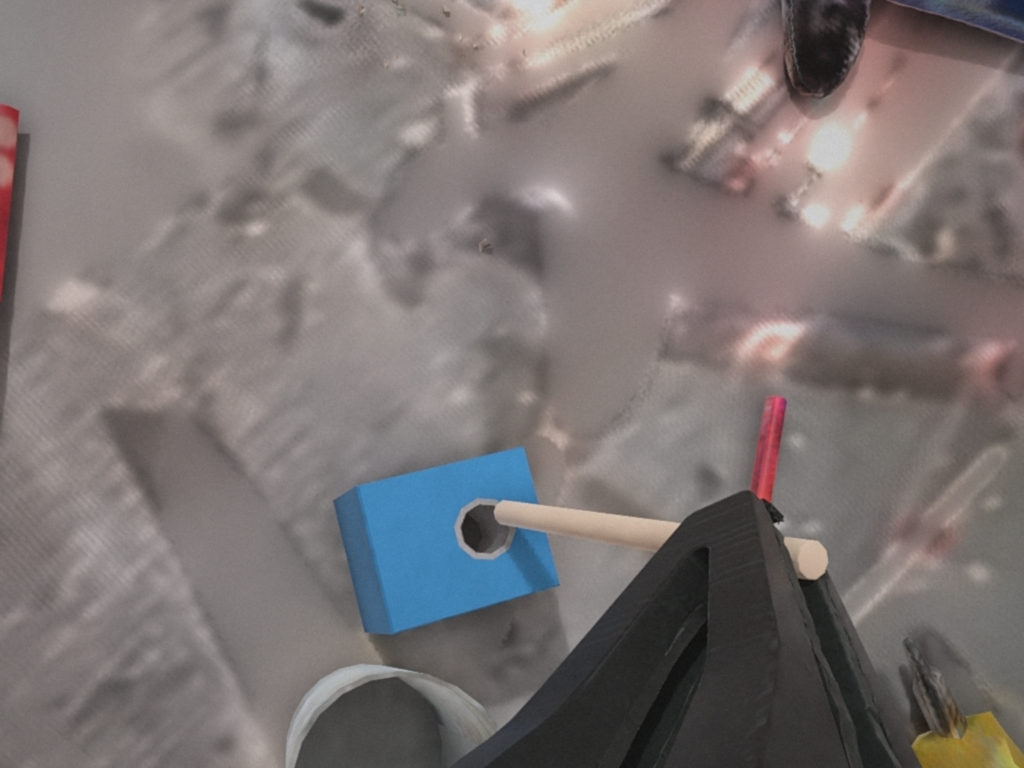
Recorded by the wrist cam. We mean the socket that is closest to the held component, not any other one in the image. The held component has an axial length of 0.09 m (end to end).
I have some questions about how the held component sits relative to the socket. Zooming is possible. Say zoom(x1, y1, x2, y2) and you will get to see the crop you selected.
zoom(450, 440, 620, 610)
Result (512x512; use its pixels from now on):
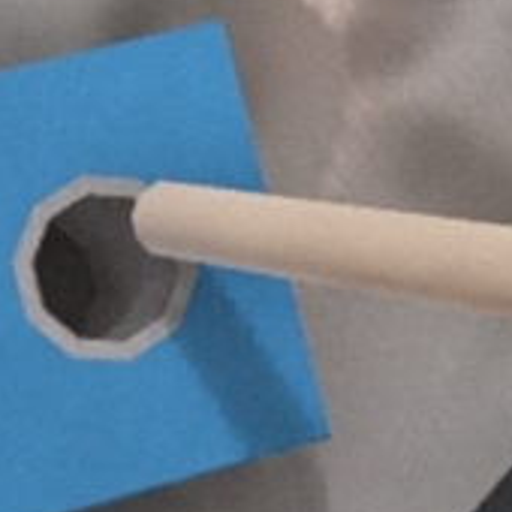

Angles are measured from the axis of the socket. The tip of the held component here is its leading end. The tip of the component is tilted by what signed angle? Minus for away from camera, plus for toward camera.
+4°

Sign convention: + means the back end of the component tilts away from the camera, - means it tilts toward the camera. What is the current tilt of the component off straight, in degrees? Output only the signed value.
+4

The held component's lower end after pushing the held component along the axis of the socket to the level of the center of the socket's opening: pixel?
(138, 225)

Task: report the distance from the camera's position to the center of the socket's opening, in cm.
21.4 cm

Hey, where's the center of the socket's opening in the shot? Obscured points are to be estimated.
(106, 267)

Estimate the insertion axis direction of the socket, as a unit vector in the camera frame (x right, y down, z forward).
[-0.32, 0.20, 0.93]

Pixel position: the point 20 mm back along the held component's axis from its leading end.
(301, 239)

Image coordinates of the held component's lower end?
(163, 218)

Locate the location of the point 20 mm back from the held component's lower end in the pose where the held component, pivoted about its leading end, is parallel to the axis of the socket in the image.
(267, 187)

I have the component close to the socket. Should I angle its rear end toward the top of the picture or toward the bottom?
Top

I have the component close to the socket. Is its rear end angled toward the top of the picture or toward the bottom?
Bottom

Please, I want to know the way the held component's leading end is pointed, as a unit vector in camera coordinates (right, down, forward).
[-0.42, 0.05, 0.91]

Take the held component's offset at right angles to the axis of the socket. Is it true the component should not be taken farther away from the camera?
Yes

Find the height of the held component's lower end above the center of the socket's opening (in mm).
5 mm
